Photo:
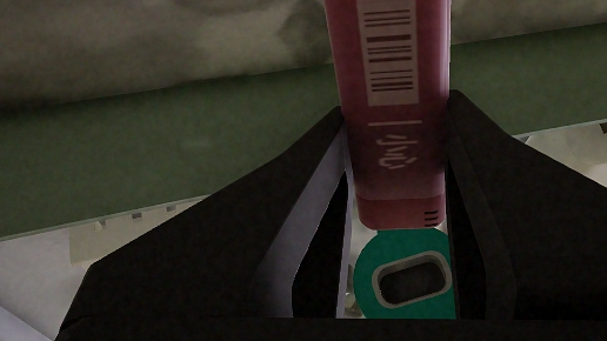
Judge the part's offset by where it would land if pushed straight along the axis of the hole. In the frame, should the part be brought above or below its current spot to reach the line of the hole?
Above
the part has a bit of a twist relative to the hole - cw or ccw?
cw
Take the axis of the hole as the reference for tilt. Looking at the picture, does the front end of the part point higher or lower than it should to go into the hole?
lower
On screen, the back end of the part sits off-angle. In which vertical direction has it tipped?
Up
